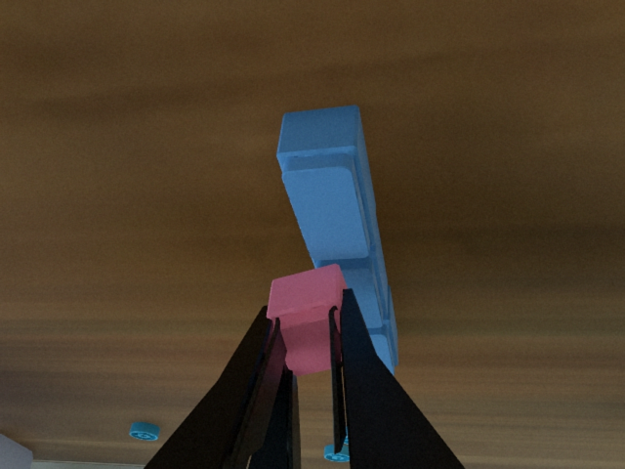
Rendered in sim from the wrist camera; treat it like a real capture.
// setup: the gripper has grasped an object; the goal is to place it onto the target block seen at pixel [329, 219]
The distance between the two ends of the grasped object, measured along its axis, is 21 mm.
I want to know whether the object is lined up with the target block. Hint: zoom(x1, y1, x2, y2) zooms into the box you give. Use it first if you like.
zoom(180, 150, 480, 450)
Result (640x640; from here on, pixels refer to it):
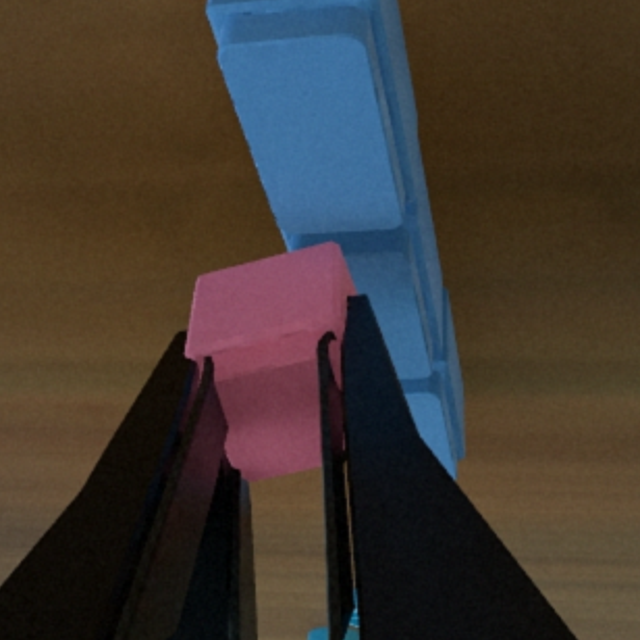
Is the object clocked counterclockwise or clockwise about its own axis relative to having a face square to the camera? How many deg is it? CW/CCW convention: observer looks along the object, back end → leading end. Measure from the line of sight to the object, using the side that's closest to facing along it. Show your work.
Across its leading end, its midline runs from (219, 331) to (359, 297)
Square to the camera, that would run from (215, 311) to (362, 317)
So it's rolled about 20° counterclockwise
So: counterclockwise, 20°
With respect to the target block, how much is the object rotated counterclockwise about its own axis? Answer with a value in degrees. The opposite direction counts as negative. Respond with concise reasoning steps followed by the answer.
Across its leading end, its midline runs from (219, 331) to (359, 297)
Matched to the target block, that would run from (217, 324) to (361, 305)
So it's rolled about 8° counterclockwise
So: 8
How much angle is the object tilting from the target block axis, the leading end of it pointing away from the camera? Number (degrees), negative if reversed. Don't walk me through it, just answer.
21
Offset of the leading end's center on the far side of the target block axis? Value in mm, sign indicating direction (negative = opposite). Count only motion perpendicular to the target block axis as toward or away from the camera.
24.9
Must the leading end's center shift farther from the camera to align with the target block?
no
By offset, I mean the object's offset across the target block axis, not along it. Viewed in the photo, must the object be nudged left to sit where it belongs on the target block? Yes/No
No
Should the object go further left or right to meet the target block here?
right
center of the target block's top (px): (317, 147)
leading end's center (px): (288, 314)
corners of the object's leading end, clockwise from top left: (194, 275), (337, 238), (379, 352), (244, 384)
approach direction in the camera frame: [0.08, -0.79, 0.60]
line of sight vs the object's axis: 38°
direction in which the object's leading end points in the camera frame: [0.03, -0.52, 0.85]
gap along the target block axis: 9.5 mm
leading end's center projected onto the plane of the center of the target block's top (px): (293, 256)
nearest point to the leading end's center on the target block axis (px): (313, 209)
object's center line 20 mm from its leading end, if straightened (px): (276, 453)
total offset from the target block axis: 24.9 mm
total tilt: 22°
